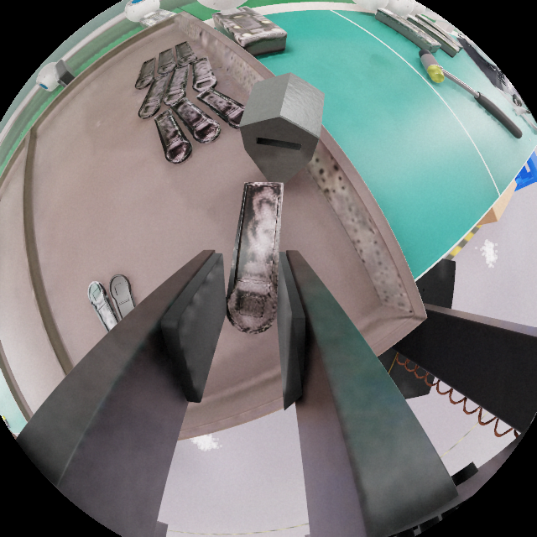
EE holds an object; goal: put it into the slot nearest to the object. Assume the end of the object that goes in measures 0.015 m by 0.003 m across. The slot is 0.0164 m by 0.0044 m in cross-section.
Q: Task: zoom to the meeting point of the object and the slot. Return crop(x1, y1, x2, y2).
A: crop(100, 80, 380, 360)
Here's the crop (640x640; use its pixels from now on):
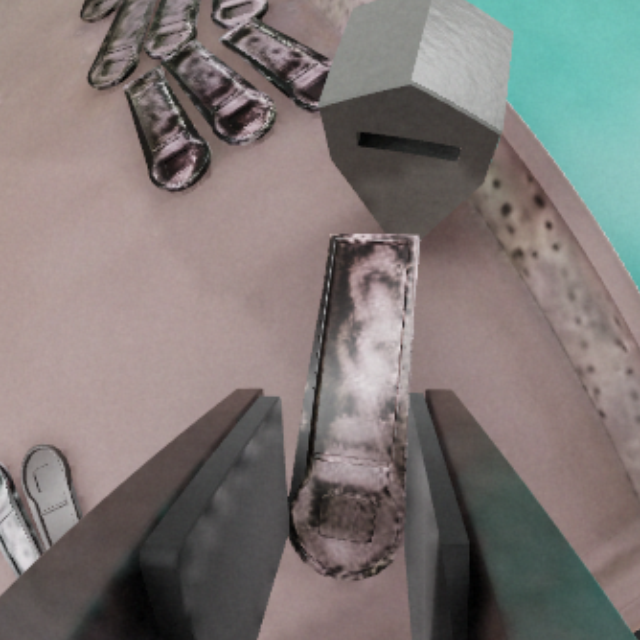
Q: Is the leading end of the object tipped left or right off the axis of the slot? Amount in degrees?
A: 5° left
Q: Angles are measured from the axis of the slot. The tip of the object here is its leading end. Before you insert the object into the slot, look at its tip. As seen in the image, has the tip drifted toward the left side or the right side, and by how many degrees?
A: The left side, 5 degrees
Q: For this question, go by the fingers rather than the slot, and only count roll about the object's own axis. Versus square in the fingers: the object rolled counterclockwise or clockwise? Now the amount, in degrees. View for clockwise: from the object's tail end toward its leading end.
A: 11° counterclockwise
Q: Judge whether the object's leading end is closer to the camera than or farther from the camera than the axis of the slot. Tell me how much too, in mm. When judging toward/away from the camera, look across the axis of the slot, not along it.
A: 8 mm farther
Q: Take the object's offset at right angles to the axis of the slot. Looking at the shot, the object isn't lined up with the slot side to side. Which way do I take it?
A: Right
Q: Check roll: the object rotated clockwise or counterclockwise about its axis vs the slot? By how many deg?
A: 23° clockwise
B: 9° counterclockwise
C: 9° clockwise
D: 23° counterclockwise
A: B
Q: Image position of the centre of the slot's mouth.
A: [407, 145]
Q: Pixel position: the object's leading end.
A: [375, 236]
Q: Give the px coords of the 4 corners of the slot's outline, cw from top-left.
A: [355, 131], [460, 147], [457, 162], [357, 146]
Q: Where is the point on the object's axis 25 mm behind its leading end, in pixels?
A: [358, 386]
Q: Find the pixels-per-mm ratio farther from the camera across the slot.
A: 3.4
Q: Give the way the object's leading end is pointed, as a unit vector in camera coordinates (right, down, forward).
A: [0.10, -1.00, -0.01]
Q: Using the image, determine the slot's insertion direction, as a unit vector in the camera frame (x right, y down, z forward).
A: [0.19, -0.98, 0.00]
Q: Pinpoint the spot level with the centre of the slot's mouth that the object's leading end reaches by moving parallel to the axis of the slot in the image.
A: [390, 168]
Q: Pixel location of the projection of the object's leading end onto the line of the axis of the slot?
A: [391, 218]
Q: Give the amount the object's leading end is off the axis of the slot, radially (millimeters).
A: 9
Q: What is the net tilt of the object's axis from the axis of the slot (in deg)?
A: 5
